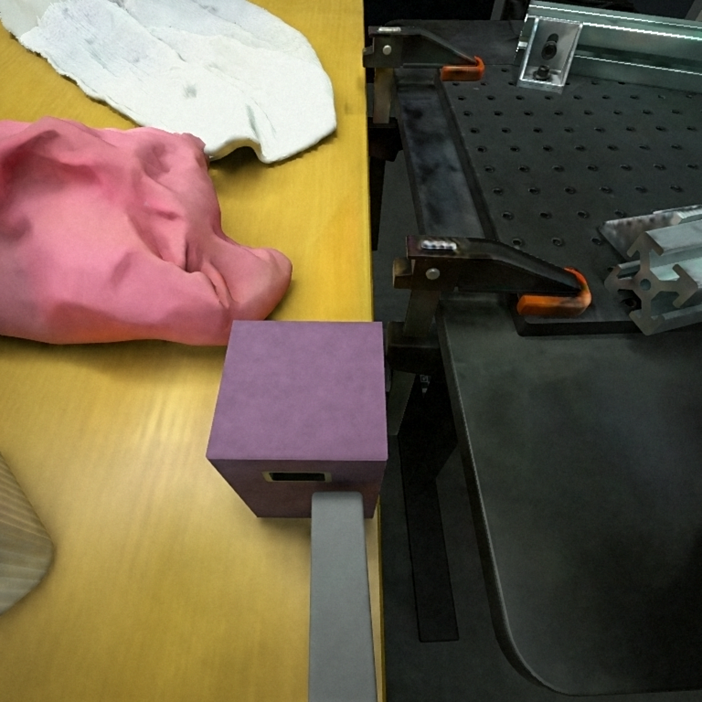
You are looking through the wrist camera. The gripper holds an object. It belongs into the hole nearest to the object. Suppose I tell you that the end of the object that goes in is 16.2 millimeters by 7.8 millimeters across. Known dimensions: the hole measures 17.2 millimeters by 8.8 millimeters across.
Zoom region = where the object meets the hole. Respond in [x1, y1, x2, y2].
[220, 412, 510, 702]
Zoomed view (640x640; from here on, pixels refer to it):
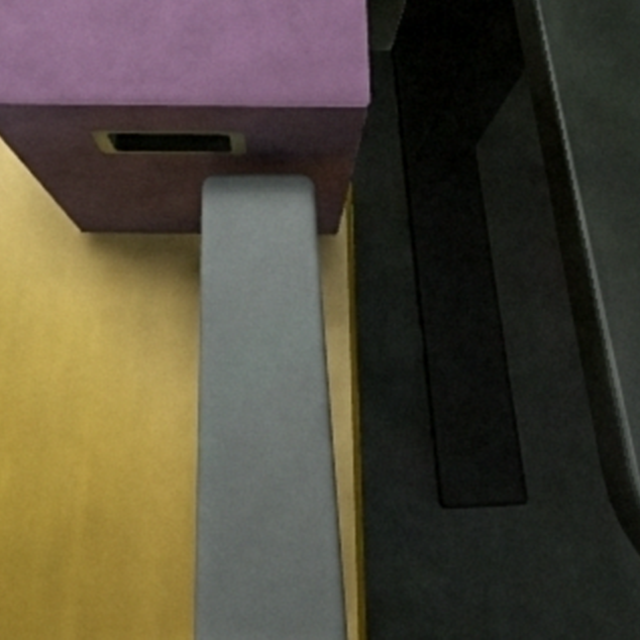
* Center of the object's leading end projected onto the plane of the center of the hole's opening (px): (257, 160)
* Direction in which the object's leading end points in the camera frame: [-0.05, -0.65, 0.76]
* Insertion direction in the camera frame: [0.01, -0.84, 0.55]
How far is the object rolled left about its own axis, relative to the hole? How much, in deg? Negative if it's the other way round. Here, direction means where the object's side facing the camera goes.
3
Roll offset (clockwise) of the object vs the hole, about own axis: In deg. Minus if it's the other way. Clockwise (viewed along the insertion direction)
-3
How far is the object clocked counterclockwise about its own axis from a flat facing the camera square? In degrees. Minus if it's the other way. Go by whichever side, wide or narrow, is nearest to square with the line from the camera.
3
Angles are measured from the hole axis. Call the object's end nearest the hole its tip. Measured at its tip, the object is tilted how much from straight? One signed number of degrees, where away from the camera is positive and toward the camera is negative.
+16°
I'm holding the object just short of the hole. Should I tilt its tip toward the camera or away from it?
Toward the camera.
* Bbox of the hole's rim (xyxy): [105, 133, 232, 152]
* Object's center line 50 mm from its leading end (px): (266, 609)
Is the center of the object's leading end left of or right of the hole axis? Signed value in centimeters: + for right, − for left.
1.28
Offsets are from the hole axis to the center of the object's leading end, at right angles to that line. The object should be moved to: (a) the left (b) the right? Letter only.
a
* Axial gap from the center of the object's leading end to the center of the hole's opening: 0.33 cm
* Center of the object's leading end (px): (257, 183)
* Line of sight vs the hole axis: 74 degrees
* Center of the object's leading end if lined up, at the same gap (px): (168, 166)
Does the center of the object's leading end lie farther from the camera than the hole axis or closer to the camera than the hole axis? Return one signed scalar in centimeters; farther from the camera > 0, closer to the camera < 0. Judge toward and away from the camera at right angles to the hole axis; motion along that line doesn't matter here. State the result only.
0.76
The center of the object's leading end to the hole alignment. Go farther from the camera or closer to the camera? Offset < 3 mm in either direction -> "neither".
Closer
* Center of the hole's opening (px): (170, 143)
